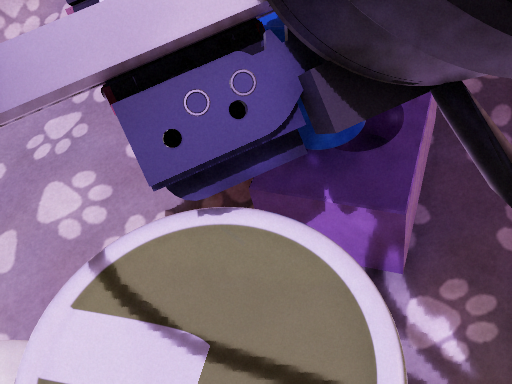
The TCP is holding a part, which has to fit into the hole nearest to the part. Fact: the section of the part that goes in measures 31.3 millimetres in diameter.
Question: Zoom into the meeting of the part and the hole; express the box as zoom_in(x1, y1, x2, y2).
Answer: zoom_in(200, 60, 430, 290)
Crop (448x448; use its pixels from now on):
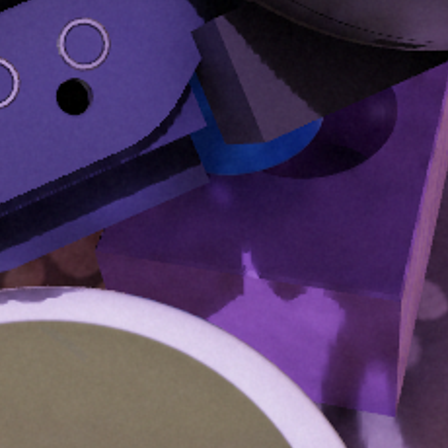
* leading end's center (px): (246, 133)
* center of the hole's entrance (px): (305, 110)
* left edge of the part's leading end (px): (172, 146)
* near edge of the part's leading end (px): (246, 177)
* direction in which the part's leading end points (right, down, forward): [0.25, 0.76, 0.60]
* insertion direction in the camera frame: [0.17, 0.59, 0.79]
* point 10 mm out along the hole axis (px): (303, 71)
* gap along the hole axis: 5.2 mm
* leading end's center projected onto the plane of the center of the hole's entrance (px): (249, 152)

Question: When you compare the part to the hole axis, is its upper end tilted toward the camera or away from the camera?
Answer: away

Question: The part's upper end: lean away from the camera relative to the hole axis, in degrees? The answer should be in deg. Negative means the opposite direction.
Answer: +14

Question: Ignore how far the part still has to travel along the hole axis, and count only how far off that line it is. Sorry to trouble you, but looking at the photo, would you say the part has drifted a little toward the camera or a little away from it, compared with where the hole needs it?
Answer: toward

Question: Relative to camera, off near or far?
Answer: Near
